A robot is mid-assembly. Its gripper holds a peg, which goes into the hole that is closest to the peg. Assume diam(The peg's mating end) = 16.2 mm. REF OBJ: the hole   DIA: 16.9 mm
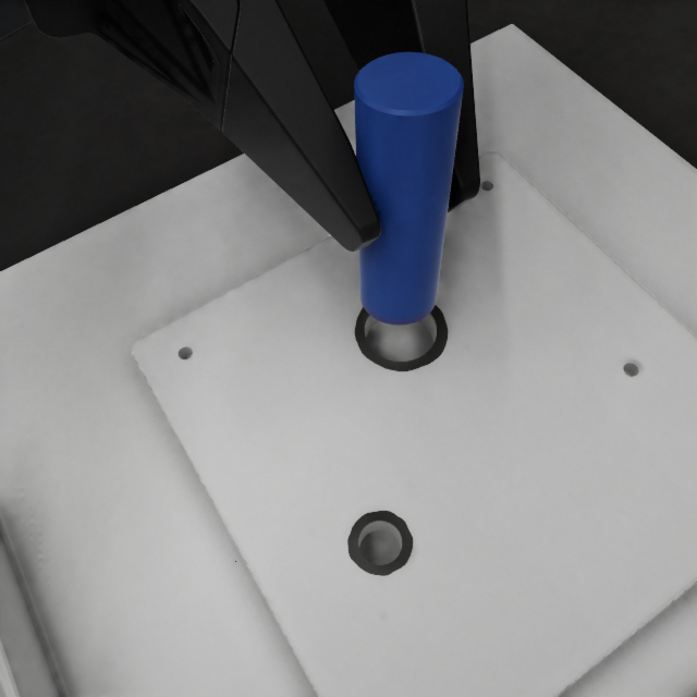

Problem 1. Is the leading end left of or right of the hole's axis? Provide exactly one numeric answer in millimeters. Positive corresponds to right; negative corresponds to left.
-1
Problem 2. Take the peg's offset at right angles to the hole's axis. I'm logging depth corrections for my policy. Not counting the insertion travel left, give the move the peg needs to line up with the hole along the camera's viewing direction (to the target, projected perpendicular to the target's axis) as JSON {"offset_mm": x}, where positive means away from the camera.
{"offset_mm": 2}
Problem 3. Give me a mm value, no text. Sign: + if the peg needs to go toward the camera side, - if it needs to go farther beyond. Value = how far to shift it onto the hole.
-2
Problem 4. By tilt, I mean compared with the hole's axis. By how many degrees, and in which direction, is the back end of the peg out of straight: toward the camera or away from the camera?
7.3°, away from the camera
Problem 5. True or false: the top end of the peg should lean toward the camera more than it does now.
True
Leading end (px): (398, 296)
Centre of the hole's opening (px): (400, 329)
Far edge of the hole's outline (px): (402, 298)
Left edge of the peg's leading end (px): (360, 294)
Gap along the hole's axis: 17 mm
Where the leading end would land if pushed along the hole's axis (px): (395, 334)
